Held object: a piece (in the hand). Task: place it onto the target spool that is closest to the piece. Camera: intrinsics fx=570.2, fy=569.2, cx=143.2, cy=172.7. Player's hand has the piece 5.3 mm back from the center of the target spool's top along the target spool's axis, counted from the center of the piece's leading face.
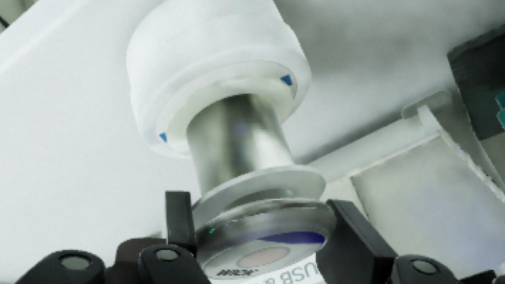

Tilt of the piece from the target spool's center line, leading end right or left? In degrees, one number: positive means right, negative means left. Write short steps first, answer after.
Leading end at (251, 220)
10 mm back along its center line: (261, 253)
If it were straight, that would be at (261, 253)
The difference has a component of 0.2 px left
At about 3.67 px/mm, that's 0.2 / 3.67 = 0.1 mm
Its back end leans asin(0.1 / 10) = 1° that way, so its leading end points right
Final answer: 1

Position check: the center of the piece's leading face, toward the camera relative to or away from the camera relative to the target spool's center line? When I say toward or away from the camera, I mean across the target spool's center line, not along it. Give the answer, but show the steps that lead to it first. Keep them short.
Leading end at (251, 220), target spool at (256, 208)
Gap along the axis ≈ 5.3 mm
Pushed straight on, it lands at (246, 203)
Its miss has a component of 7.4 px toward the camera
Scale that way ≈ 1.25 px/mm
Offset = 7.4 / 1.25 = 5.9 mm
Final answer: Toward
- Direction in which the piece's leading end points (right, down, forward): [-0.20, -0.87, 0.46]
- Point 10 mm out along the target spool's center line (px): (266, 239)
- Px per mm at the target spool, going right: 3.4
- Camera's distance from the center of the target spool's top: 17.3 cm
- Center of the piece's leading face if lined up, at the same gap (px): (261, 224)
